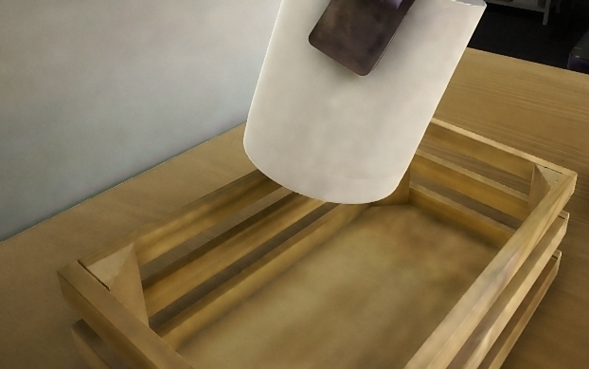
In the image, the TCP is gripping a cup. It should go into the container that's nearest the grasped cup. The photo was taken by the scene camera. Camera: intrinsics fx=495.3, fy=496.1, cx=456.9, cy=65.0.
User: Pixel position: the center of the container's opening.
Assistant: (370, 211)
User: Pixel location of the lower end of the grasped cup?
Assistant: (325, 155)
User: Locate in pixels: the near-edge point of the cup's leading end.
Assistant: (322, 201)
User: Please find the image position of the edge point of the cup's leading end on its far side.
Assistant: (327, 120)
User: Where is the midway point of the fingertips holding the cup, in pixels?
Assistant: (341, 55)
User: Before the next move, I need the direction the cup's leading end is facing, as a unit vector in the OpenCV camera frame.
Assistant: [-0.39, 0.89, 0.24]
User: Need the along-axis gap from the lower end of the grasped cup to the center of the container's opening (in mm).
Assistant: 10.9 mm
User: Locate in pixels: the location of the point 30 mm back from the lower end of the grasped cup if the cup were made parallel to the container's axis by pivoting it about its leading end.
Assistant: (324, 88)
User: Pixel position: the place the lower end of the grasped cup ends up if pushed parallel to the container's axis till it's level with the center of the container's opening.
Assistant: (325, 178)
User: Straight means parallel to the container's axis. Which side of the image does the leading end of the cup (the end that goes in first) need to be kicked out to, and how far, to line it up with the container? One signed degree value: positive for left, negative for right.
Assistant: -19°
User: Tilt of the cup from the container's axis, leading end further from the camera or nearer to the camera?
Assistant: nearer
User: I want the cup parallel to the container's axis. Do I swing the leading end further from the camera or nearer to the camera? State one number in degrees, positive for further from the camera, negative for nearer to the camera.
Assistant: 2
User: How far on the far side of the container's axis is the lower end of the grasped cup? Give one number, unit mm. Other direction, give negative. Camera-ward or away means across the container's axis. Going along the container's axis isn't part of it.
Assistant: 24.0
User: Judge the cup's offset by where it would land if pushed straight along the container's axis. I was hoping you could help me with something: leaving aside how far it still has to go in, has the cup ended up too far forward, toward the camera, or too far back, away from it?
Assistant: back
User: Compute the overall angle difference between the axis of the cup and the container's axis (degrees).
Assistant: 19°
